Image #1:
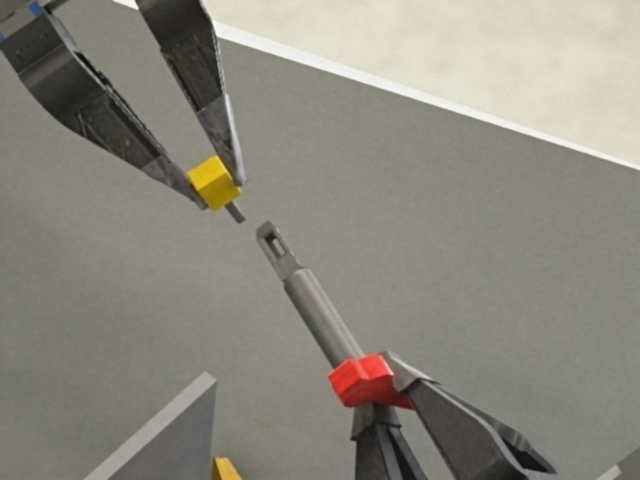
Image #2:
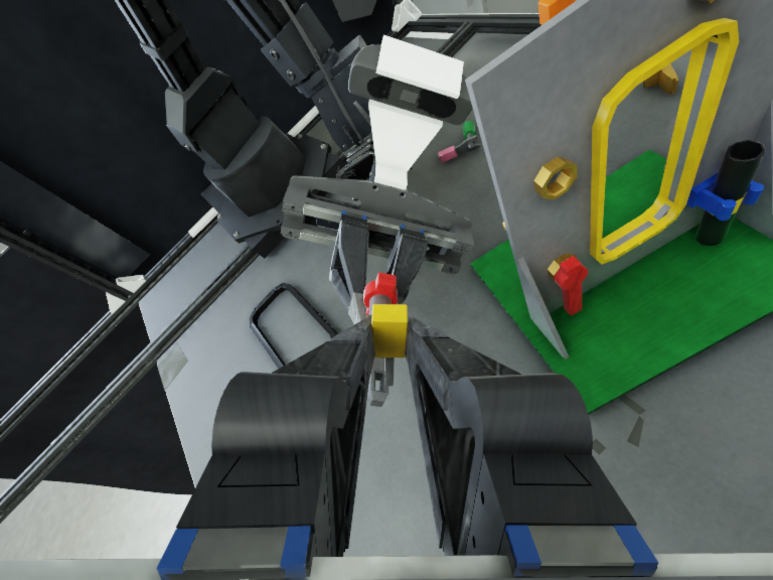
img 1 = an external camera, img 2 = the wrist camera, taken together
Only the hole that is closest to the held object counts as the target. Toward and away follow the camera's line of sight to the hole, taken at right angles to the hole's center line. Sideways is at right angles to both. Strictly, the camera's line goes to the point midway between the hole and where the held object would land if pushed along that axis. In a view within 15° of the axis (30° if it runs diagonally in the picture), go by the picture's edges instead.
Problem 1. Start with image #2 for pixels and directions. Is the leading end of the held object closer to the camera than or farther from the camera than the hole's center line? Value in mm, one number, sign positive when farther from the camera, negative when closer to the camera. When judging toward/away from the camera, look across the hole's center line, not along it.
-9
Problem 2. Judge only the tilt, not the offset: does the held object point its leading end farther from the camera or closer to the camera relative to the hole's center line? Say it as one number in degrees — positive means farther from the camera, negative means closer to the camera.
7.2
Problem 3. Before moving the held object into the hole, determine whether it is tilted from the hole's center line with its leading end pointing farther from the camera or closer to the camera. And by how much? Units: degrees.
farther, 7.2 degrees
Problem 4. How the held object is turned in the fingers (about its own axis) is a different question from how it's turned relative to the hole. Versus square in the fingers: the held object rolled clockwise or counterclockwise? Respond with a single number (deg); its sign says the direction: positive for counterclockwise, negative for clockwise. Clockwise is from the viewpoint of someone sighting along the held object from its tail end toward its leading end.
-1.0
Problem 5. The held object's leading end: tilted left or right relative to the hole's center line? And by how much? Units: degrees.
right, 13.8 degrees
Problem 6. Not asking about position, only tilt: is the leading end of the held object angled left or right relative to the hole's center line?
right
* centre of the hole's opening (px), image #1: (273, 245)
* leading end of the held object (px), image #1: (240, 218)
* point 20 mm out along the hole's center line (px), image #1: (248, 237)
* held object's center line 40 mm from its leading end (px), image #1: (212, 180)
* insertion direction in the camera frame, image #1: [0.42, 0.14, 0.90]
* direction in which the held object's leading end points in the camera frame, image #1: [0.20, 0.31, 0.93]
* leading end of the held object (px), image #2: (389, 382)
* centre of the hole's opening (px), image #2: (379, 380)
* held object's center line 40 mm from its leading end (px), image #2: (389, 326)
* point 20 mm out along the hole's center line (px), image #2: (391, 359)
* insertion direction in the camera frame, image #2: [-0.27, 0.66, 0.70]
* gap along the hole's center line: 16 mm
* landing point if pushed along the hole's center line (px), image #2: (379, 399)
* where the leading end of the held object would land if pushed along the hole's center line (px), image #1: (260, 224)
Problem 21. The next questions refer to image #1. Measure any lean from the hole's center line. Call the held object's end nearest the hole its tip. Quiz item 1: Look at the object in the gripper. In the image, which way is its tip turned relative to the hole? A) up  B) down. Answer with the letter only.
B
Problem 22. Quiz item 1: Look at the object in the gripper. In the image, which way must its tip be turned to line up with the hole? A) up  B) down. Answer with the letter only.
A
